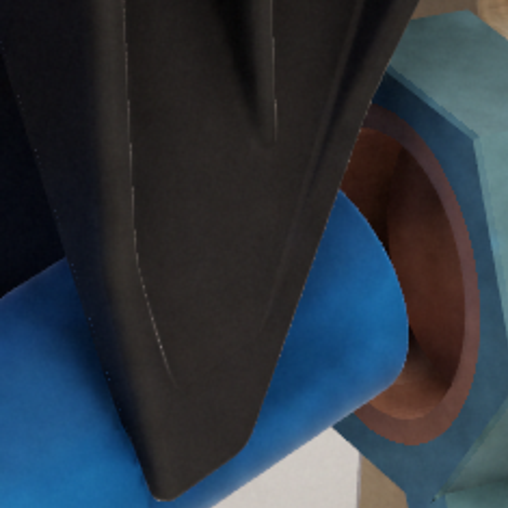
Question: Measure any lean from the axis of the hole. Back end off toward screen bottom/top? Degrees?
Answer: Toward screen bottom, 18°

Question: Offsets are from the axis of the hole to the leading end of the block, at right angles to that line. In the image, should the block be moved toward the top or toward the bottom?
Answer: Bottom

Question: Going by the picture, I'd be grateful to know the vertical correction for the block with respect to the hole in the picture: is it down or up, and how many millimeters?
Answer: Down, 2 mm

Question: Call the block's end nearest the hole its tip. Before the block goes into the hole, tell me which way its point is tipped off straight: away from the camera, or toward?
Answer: Away

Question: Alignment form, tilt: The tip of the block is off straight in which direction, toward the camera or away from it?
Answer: The tip is off straight by 4° away from the camera.
